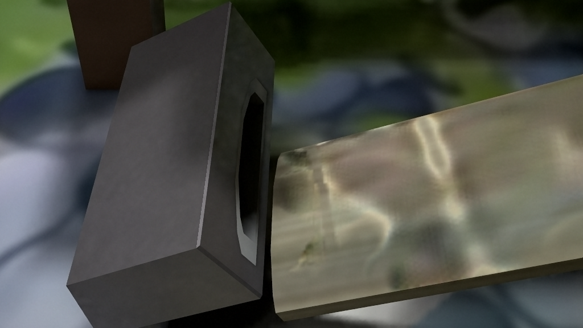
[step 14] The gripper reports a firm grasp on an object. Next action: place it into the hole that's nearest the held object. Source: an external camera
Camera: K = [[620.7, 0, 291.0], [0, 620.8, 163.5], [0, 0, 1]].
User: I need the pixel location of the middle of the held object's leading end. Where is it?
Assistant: (279, 226)
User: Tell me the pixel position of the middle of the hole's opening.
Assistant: (250, 156)
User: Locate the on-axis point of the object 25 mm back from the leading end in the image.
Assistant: (376, 204)
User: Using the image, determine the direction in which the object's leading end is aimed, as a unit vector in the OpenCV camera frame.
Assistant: [-0.92, 0.24, 0.32]
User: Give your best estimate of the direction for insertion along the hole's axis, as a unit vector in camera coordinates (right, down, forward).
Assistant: [-0.88, 0.29, 0.39]
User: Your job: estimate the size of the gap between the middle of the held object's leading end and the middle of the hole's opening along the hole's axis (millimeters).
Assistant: 5
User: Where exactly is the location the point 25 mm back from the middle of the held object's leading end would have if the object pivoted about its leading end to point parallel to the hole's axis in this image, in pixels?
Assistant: (373, 199)
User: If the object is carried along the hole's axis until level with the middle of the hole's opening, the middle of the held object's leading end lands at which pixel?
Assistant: (262, 231)
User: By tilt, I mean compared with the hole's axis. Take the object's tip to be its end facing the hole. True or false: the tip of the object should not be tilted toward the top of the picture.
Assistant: True
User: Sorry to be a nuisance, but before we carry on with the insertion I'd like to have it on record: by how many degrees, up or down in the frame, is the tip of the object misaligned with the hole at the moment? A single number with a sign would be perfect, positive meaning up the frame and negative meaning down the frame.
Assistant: +3°
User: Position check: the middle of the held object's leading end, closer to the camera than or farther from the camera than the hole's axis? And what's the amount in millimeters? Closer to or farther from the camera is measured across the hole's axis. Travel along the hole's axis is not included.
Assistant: 6 mm closer
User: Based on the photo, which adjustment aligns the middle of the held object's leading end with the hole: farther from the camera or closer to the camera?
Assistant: farther
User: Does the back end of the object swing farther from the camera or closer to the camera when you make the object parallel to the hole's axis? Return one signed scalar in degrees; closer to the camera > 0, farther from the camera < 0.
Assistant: +4
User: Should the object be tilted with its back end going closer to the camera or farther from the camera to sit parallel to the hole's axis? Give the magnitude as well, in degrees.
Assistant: 4° closer
